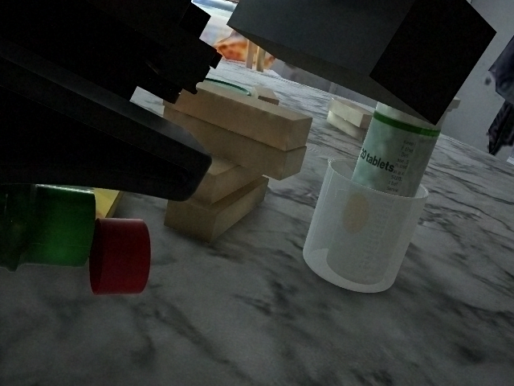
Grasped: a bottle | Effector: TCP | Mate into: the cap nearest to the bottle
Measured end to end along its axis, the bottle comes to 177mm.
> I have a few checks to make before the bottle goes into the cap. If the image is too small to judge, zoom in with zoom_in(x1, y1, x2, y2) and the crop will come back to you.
zoom_in(0, 140, 220, 360)
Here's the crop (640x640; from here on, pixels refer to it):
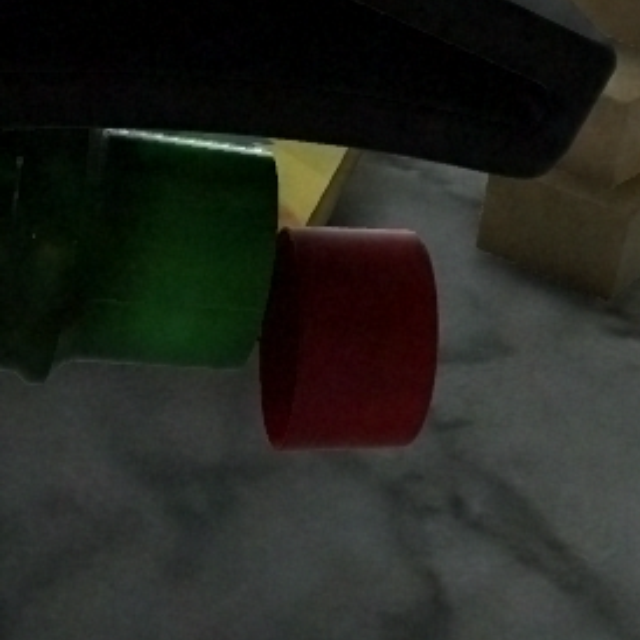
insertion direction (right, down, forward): [0.88, 0.05, 0.47]
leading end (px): (249, 258)
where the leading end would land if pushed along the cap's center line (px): (291, 259)
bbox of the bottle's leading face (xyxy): [223, 149, 278, 371]

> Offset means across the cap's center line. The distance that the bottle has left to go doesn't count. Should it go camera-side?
No.

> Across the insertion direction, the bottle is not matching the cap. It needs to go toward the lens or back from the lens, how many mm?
Back from the lens, 5 mm.
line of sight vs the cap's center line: 80°

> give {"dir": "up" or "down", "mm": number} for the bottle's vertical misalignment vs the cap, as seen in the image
{"dir": "up", "mm": 8}

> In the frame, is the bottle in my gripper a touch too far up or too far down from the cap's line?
up
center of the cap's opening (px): (279, 338)
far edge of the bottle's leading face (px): (227, 260)
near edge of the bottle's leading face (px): (275, 256)
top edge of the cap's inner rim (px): (283, 229)

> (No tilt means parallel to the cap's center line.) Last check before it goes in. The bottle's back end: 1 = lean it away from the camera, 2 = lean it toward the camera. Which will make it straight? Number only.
1
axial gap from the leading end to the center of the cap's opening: 4 mm
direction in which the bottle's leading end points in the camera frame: [0.86, 0.14, 0.50]

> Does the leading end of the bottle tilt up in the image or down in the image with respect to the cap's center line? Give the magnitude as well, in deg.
down, 5°
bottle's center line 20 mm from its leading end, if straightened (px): (26, 254)
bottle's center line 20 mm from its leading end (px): (28, 236)
